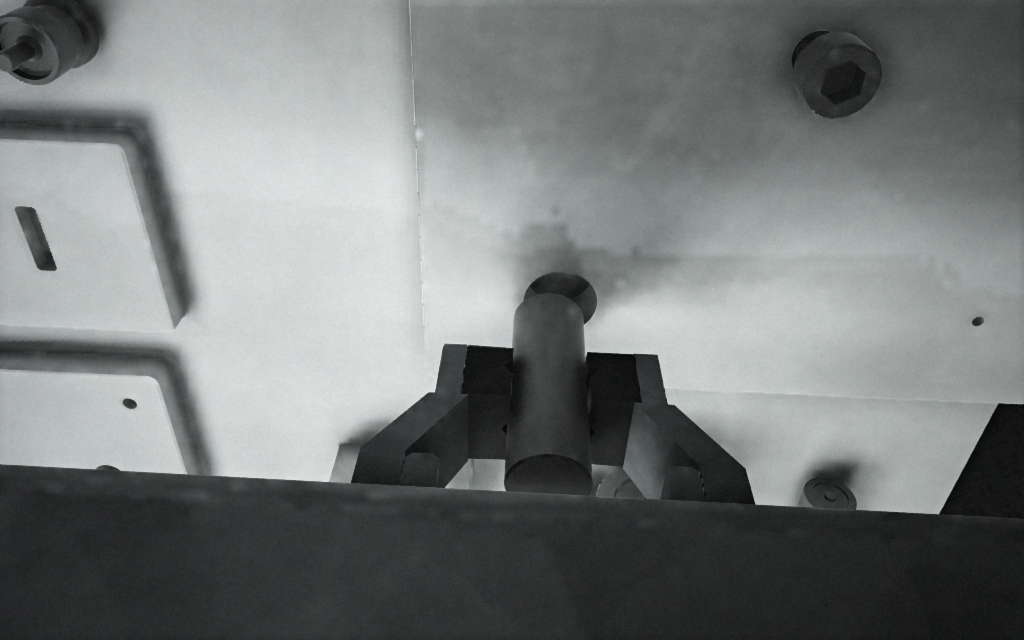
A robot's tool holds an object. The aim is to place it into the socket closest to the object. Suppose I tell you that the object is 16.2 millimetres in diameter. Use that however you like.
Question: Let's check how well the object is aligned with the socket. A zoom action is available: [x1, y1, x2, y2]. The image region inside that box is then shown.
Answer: [410, 200, 720, 510]
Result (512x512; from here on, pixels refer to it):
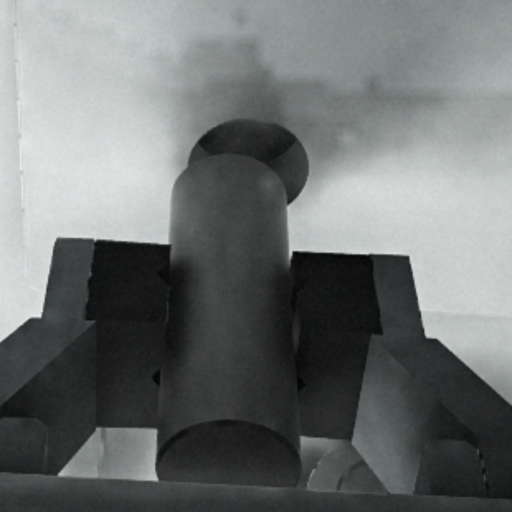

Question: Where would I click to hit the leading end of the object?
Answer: (228, 198)

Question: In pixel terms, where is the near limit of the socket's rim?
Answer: (247, 118)

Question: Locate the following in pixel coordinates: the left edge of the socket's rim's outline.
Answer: (187, 170)

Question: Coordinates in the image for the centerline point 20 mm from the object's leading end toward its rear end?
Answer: (228, 294)

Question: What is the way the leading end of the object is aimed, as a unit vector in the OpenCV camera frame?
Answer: [0.04, -0.62, 0.78]

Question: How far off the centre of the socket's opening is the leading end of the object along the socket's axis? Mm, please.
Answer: 2.3 mm

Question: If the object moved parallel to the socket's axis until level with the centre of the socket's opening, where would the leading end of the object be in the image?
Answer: (228, 188)

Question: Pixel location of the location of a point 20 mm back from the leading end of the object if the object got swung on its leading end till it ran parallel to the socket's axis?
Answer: (229, 289)

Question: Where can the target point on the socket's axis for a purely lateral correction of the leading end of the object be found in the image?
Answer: (248, 179)

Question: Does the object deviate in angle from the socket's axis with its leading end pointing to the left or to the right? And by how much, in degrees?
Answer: 0°

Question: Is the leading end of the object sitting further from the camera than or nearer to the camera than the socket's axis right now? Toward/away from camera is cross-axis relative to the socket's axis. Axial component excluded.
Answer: further

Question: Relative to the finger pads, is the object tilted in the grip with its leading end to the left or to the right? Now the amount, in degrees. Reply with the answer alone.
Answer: 0°

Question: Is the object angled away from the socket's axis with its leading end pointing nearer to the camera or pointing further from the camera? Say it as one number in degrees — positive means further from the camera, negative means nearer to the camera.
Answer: -2

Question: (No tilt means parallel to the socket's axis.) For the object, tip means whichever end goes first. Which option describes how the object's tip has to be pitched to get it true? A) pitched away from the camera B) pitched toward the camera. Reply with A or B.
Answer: A

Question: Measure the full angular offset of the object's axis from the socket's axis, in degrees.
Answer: 3
